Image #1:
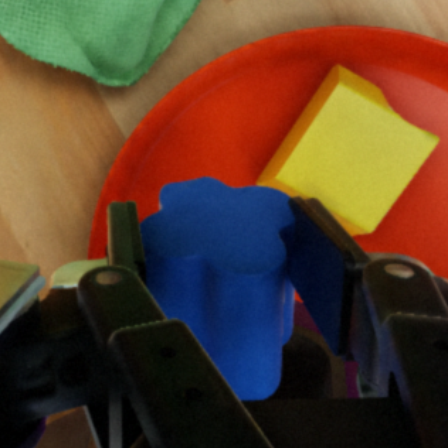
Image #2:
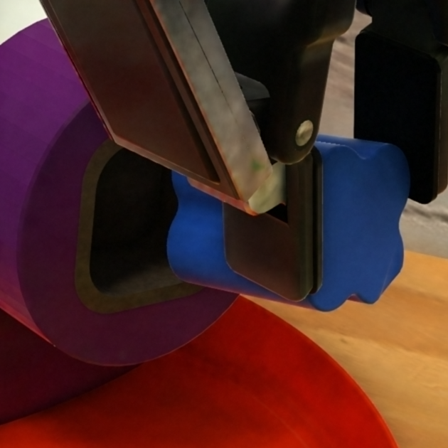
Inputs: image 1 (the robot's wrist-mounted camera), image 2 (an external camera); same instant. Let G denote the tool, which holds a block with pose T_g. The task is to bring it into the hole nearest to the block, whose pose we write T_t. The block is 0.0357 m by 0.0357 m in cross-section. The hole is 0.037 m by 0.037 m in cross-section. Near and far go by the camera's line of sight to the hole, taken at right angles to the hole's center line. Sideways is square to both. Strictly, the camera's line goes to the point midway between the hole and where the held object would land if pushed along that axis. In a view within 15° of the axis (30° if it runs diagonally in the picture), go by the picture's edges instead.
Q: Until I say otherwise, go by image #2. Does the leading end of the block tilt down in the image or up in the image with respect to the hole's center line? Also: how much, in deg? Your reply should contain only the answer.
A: Down, 14°

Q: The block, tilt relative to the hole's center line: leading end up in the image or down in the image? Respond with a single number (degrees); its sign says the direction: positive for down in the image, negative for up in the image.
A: 14

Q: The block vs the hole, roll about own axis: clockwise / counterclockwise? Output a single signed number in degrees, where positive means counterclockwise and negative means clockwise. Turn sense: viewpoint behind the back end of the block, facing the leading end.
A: -8

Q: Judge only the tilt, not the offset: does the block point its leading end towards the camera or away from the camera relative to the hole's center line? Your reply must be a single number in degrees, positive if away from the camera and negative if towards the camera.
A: -3

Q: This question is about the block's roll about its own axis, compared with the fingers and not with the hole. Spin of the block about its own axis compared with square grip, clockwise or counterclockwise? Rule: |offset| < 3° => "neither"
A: Clockwise

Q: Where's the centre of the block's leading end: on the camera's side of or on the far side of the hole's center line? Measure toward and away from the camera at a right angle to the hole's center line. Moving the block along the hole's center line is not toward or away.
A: Far side

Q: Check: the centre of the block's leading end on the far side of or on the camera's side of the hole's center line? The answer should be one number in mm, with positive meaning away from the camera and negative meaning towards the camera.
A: 9.1
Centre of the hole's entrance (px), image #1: (262, 363)
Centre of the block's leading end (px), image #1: (218, 339)
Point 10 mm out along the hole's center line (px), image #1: (269, 332)
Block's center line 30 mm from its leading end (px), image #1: (218, 250)
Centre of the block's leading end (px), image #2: (221, 202)
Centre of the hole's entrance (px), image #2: (160, 215)
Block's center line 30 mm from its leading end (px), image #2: (324, 220)
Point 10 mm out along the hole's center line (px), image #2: (187, 230)
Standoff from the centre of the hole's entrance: 5.8 mm
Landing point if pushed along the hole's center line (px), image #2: (205, 193)
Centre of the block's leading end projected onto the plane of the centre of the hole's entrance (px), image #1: (214, 356)
